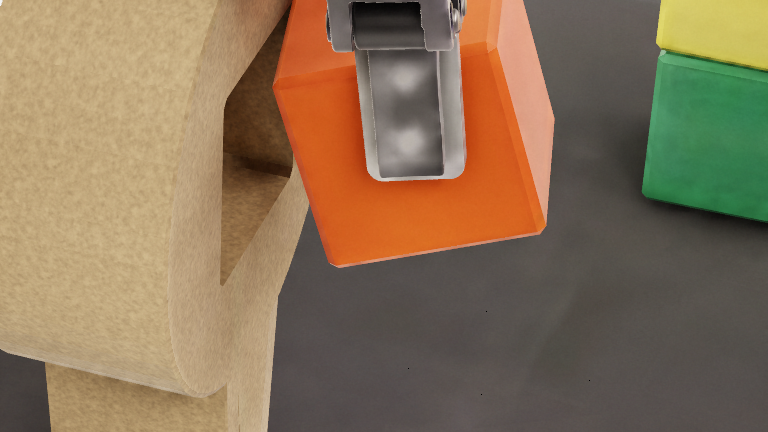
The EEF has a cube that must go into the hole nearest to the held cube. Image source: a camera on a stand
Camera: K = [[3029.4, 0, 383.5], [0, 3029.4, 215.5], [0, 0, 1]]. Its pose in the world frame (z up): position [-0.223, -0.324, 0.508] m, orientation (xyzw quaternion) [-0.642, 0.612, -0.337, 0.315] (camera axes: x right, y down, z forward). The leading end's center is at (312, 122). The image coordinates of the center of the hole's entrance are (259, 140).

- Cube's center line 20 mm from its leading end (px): (397, 107)
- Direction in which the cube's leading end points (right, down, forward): [-0.96, 0.17, 0.21]
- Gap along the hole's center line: 12.2 mm
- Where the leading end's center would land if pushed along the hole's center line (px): (261, 111)

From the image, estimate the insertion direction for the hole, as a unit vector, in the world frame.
[0.28, 0.96, 0.00]

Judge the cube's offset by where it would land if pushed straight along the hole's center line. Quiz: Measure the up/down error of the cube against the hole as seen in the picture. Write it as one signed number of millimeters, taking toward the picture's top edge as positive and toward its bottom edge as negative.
+6.4 mm

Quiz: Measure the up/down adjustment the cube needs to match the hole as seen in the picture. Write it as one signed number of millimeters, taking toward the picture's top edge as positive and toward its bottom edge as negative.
-6.4 mm

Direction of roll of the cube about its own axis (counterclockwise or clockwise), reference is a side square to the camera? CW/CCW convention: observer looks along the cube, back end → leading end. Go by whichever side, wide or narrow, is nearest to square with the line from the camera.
Counterclockwise

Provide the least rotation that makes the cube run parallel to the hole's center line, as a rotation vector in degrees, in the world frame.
[17, -5, -13]

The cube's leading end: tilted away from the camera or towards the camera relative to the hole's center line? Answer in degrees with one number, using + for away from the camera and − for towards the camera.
0

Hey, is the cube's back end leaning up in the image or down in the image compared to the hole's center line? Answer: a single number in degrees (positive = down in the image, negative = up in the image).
-22

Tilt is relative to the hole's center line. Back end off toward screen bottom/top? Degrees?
Toward screen top, 22°

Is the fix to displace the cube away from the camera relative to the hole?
Yes

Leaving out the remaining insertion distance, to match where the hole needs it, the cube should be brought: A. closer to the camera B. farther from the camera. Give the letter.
B
